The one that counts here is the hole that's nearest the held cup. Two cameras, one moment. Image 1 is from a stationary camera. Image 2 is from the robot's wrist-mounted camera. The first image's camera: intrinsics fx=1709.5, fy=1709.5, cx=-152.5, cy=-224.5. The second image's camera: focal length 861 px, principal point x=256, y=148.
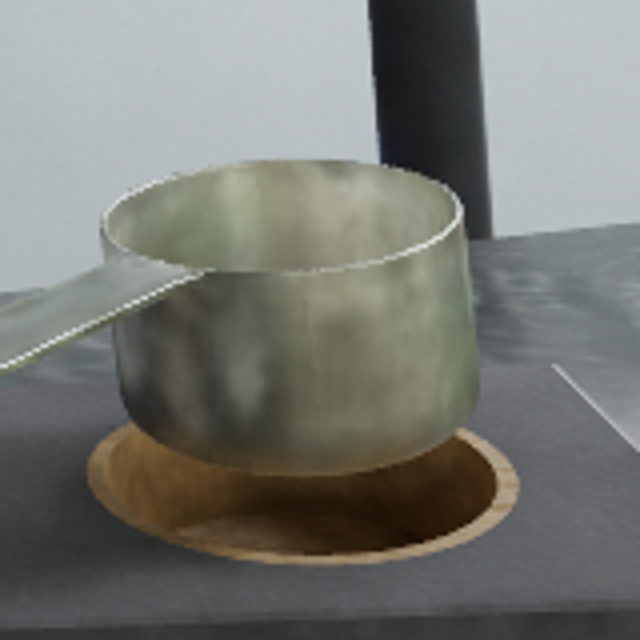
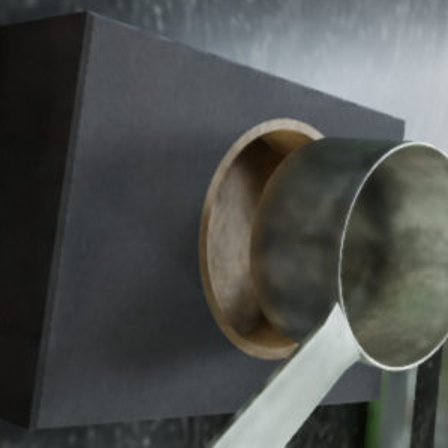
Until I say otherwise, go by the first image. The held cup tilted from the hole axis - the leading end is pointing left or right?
Right
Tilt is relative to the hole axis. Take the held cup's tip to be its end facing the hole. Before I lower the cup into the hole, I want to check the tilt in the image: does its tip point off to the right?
Yes
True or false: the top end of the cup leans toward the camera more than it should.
True
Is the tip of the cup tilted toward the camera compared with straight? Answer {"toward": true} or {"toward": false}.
{"toward": false}
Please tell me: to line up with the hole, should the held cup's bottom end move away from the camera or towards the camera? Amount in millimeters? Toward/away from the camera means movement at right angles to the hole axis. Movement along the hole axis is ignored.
0.5 mm towards
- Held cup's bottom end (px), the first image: x=298, y=404
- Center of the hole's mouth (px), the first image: x=296, y=469
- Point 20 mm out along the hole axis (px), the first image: x=284, y=303
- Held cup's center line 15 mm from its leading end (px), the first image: x=284, y=283
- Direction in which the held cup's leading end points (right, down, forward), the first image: [0.12, 0.99, 0.05]
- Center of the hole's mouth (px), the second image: x=285, y=238
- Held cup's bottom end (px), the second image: x=316, y=239
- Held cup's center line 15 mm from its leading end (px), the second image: x=375, y=249
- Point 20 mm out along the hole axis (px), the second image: x=363, y=245
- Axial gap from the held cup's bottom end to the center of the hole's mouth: 7.6 mm
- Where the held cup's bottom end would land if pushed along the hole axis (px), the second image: x=288, y=236
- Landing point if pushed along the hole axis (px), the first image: x=302, y=468
